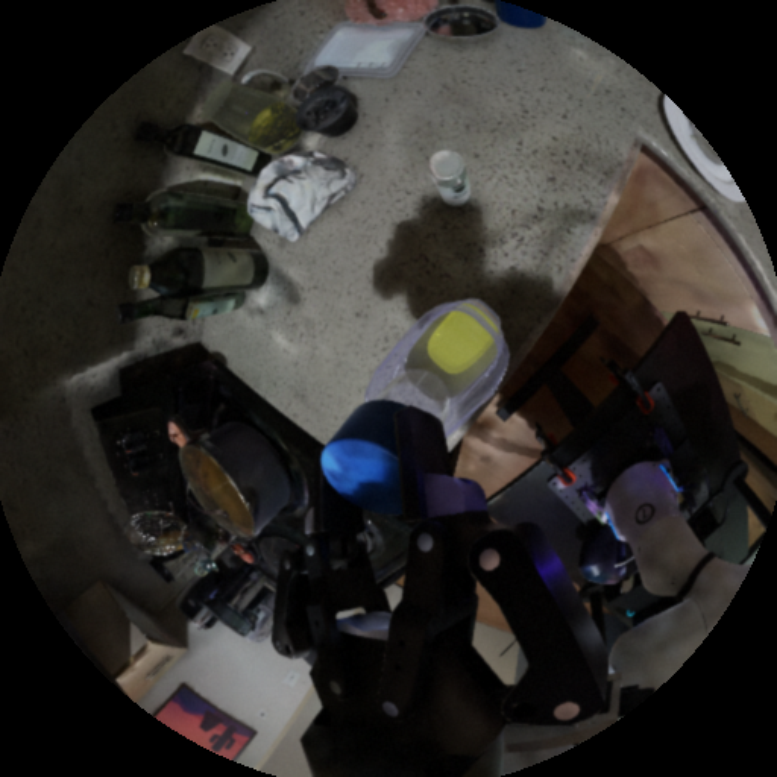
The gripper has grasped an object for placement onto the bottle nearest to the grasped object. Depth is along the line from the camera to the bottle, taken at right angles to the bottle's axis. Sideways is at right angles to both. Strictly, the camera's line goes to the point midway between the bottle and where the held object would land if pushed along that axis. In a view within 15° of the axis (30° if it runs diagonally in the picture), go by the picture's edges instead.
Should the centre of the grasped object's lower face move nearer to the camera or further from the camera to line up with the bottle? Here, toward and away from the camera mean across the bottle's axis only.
nearer
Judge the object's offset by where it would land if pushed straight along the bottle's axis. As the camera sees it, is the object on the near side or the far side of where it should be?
the far side
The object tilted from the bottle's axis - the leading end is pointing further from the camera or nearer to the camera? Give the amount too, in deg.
10° nearer
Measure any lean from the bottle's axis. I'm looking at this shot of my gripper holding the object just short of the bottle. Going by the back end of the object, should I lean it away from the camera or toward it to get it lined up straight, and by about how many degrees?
Toward the camera, 10°
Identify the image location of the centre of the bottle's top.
[406, 416]
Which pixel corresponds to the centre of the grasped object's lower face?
[392, 438]
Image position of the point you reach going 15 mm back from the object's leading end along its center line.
[380, 462]
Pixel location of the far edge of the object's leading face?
[375, 463]
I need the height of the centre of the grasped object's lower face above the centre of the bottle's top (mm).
19.0
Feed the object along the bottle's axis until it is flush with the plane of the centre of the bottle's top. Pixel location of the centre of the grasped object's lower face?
[405, 420]
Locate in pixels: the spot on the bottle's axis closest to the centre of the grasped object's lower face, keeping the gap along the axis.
[394, 434]
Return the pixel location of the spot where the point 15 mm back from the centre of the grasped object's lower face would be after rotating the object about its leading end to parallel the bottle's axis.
[380, 456]
